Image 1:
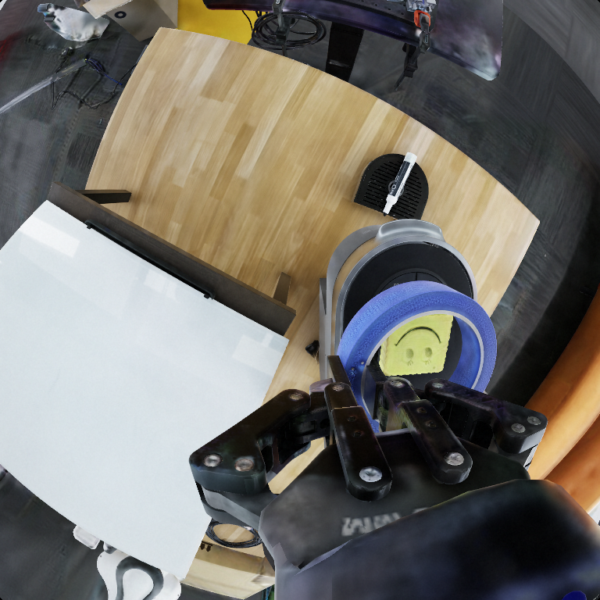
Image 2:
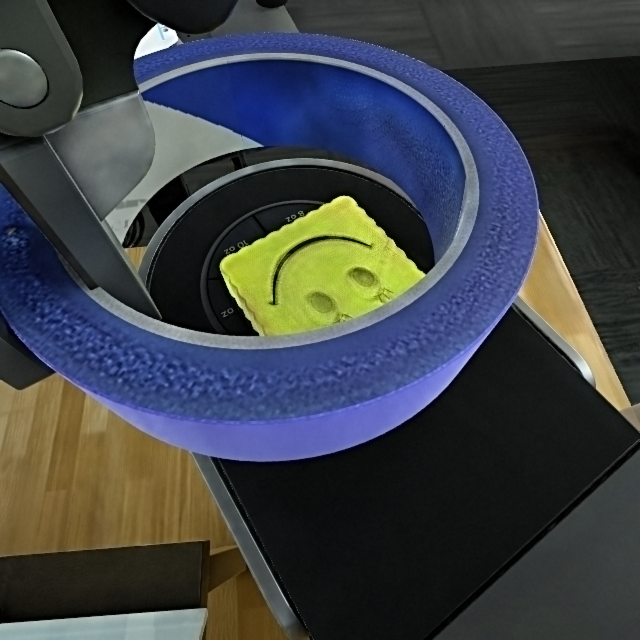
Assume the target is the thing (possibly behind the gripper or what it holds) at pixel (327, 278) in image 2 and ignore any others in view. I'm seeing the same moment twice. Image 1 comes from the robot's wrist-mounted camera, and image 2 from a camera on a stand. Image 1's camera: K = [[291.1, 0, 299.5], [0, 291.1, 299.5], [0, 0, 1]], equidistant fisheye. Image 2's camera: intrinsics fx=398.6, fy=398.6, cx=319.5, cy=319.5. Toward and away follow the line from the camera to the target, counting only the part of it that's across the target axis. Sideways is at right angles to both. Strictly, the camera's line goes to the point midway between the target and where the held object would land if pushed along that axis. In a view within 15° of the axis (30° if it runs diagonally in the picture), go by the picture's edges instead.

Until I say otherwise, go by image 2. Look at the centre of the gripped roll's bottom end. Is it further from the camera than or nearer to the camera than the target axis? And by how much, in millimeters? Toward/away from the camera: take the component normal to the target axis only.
3 mm nearer

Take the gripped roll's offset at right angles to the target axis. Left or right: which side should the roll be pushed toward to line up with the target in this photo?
right

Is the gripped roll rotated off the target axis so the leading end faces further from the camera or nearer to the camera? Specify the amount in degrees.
4 degrees nearer

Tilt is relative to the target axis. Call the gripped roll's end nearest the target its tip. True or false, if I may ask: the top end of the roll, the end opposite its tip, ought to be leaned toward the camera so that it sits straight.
True

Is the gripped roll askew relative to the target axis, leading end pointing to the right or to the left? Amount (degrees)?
1 degree left

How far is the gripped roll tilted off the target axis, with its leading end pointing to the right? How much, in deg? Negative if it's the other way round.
-1
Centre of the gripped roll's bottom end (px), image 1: (412, 358)
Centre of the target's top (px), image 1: (418, 346)
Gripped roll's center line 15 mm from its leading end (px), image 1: (421, 369)
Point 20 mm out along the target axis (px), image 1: (428, 359)
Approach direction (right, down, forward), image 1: [0.02, -0.32, 0.95]
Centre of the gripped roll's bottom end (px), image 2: (277, 245)
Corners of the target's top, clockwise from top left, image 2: (213, 261), (347, 190), (448, 295), (302, 392)
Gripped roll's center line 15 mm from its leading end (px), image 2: (271, 198)
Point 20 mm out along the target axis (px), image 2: (328, 236)
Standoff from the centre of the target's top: 22 mm
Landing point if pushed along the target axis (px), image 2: (285, 291)
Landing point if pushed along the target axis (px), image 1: (402, 343)
